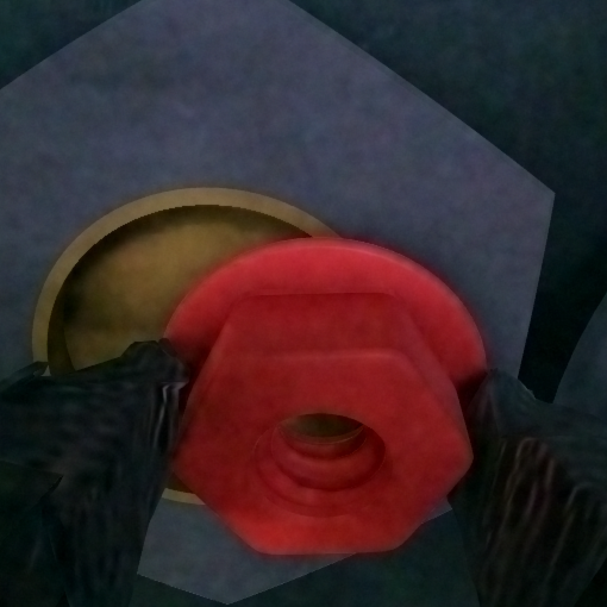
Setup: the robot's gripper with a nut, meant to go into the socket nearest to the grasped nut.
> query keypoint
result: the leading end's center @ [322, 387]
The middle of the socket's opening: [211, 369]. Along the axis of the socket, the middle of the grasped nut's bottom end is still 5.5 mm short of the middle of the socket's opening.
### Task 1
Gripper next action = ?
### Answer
Tilt the nut's back end 8° right, pivoting on its leading end. Move the nut 11.8 mm left. Then slide it straight in.
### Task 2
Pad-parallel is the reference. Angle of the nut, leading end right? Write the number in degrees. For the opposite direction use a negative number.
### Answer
1
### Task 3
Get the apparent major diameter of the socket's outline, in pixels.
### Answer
333 px
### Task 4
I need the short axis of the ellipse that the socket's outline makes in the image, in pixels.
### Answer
288 px
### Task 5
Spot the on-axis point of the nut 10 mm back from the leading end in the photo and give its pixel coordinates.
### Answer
[321, 449]
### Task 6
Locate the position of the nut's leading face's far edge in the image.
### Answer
[326, 502]
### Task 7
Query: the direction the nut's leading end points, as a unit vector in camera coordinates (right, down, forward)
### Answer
[-0.05, -0.42, 0.91]
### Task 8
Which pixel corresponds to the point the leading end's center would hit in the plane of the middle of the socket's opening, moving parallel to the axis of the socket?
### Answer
[316, 361]
